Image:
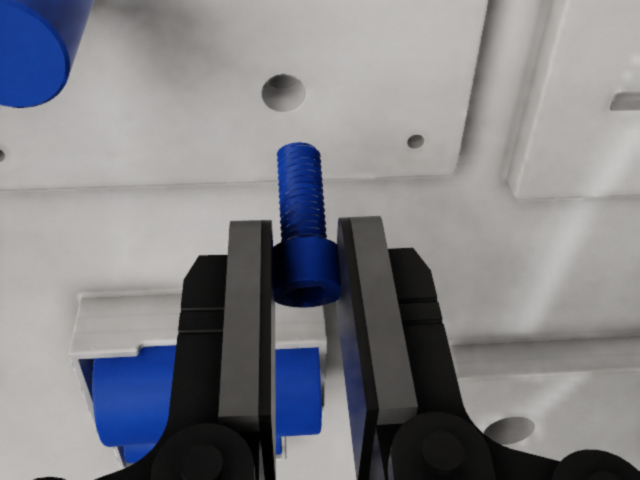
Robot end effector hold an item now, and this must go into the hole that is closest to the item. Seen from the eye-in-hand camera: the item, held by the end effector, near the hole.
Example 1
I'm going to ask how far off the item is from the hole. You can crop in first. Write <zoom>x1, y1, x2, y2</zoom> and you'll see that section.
<zoom>160, 0, 480, 320</zoom>
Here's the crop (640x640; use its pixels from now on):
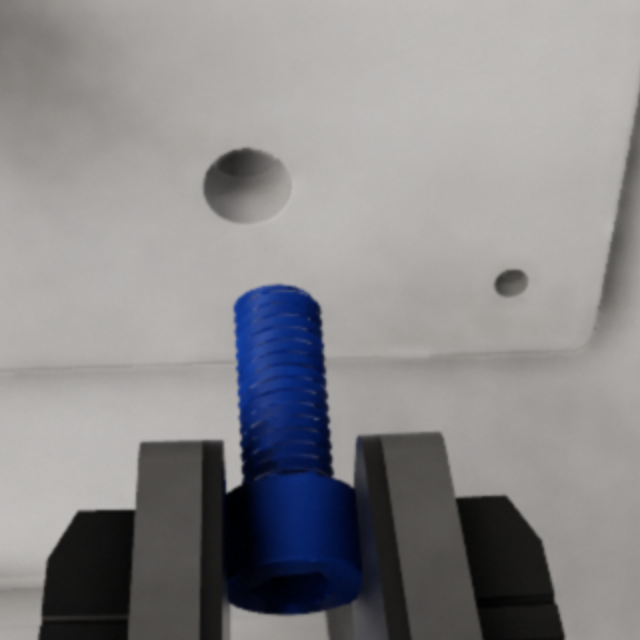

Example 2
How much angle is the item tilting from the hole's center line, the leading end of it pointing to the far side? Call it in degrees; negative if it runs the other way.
-20

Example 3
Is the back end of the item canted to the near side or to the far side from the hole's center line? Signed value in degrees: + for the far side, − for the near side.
20
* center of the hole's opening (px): x=247, y=188
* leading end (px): x=277, y=307
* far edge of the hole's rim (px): x=251, y=224
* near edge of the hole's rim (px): x=244, y=149
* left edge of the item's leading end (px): x=233, y=310
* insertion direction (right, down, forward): [-0.08, -0.69, 0.72]
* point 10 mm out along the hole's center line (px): x=252, y=243
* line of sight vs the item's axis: 57 degrees
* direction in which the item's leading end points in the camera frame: [-0.07, -0.89, 0.44]
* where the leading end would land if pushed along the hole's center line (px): x=266, y=187
